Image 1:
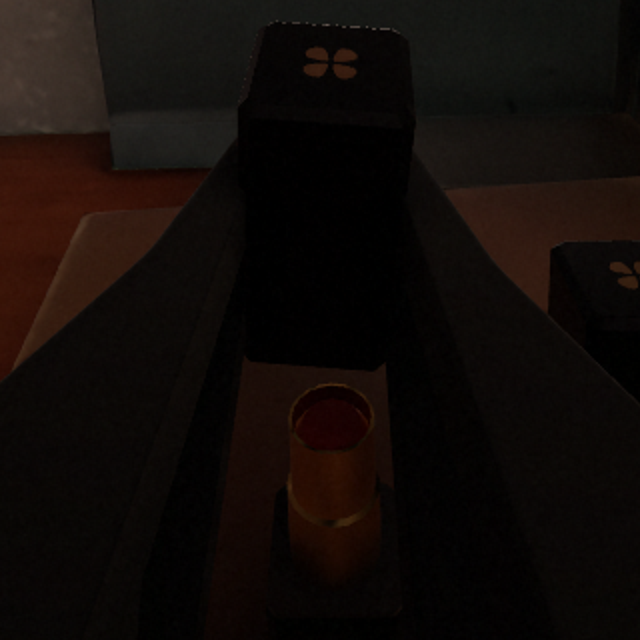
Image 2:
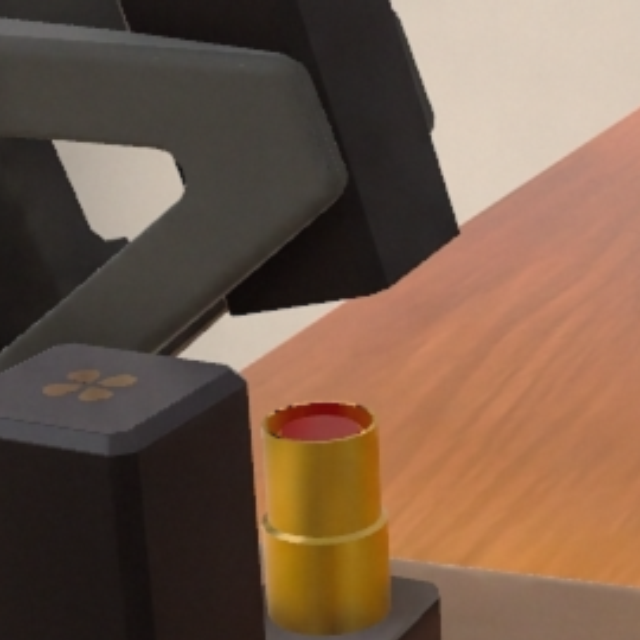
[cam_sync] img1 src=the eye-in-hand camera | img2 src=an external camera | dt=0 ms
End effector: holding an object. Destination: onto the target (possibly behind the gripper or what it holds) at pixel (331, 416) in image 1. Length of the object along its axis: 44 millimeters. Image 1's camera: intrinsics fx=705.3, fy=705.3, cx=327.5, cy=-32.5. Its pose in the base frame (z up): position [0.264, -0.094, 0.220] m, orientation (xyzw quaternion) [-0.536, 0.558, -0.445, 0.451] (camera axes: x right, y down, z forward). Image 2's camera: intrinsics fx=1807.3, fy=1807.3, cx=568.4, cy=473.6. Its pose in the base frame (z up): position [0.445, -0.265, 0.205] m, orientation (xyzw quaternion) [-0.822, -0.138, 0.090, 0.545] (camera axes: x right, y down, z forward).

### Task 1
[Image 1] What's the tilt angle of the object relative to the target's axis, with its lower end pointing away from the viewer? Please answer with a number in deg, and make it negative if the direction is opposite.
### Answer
+15
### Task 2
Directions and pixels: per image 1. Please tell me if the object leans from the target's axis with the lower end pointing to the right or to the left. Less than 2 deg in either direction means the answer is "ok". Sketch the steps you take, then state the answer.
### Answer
Lower end at [316, 302]
30 mm back along its center line: [325, 149]
If it were straight, that would be at [310, 118]
The difference has a component of 14.1 px to the right
At about 7.19 px/mm, that's 14.1 / 7.19 = 2.0 mm
Its top leans asin(2.0 / 30) = 4° that way, so its lower end points to the left
=> Left
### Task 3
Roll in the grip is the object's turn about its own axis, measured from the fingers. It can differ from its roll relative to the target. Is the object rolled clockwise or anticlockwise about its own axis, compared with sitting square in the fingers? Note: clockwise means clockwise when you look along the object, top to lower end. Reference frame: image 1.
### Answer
Clockwise
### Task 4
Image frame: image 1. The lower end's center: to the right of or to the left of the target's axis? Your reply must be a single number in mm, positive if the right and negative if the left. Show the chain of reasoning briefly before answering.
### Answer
Lower end at [316, 302], target at [331, 416]
Gap along the axis ≈ 17.3 mm
Pushed straight on, it lands at [320, 399]
Its miss has a component of 10.8 px to the left
Scale that way ≈ 6.44 px/mm
Offset = 10.8 / 6.44 = 1.7 mm
=> -1.7
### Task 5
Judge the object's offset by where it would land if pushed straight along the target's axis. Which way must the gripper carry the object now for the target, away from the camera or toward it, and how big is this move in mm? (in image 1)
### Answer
Toward the camera, 3.3 mm.
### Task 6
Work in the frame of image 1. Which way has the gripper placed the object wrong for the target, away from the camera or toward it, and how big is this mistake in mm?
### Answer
Away from the camera, 3.3 mm.
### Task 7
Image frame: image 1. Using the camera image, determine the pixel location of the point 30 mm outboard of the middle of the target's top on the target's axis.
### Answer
[326, 239]
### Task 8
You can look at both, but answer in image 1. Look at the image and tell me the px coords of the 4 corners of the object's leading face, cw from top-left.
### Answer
[258, 243], [383, 253], [386, 372], [238, 360]
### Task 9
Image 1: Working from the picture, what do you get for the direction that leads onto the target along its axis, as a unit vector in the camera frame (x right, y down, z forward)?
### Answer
[0.03, 0.98, 0.20]
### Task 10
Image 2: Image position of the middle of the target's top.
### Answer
[319, 421]
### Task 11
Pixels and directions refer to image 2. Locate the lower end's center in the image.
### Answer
[346, 272]
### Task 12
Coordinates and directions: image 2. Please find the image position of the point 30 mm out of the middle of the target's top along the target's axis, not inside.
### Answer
[305, 159]
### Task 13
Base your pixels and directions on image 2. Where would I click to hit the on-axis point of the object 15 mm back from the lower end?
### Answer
[302, 141]
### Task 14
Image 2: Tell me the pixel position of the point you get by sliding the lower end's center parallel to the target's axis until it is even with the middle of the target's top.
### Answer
[352, 419]
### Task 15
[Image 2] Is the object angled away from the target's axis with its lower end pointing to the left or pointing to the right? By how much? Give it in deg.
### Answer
Right, 15 deg
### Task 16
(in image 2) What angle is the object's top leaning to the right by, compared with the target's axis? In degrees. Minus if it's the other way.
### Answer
-15
